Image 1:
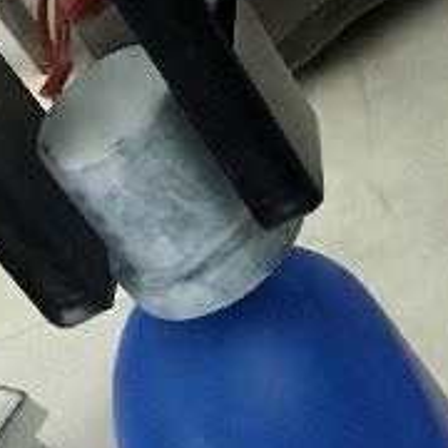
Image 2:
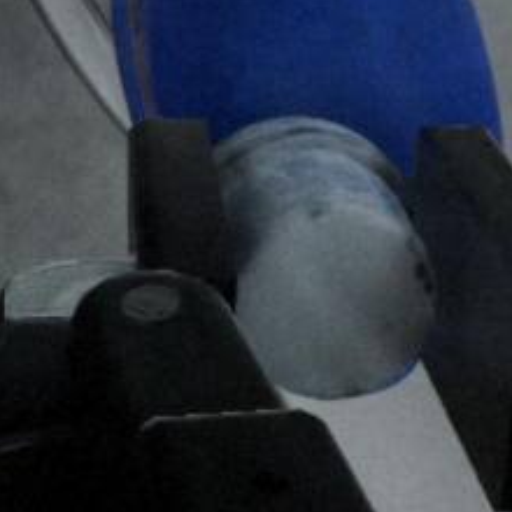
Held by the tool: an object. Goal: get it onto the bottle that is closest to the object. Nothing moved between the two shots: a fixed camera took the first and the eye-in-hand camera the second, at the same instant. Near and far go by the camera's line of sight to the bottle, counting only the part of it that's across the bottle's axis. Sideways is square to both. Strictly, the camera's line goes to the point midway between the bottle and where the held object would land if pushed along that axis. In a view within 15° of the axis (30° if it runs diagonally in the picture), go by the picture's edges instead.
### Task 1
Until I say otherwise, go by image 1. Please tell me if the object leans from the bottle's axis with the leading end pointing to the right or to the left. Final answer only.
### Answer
right

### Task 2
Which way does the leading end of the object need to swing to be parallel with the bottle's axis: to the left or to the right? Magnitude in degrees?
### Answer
left, 4 degrees

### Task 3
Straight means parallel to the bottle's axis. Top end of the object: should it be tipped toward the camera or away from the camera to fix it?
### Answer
toward

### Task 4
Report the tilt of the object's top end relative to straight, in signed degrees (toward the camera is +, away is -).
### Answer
-2°
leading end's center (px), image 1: (219, 236)
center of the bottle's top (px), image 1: (189, 306)
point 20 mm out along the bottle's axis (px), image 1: (106, 201)
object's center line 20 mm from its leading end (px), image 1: (125, 128)
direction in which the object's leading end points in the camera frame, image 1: [0.49, 0.63, 0.60]
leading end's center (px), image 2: (290, 234)
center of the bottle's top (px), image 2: (355, 193)
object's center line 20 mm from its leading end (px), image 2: (327, 290)
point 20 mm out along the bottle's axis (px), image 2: (383, 239)
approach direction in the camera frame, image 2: [0.03, -0.19, 0.98]
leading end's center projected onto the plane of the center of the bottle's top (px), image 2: (285, 221)
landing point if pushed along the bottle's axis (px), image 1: (241, 266)

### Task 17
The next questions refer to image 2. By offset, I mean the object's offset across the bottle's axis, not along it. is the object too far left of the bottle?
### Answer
yes

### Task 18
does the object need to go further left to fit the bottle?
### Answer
no

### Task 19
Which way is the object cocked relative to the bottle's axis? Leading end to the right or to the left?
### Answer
left
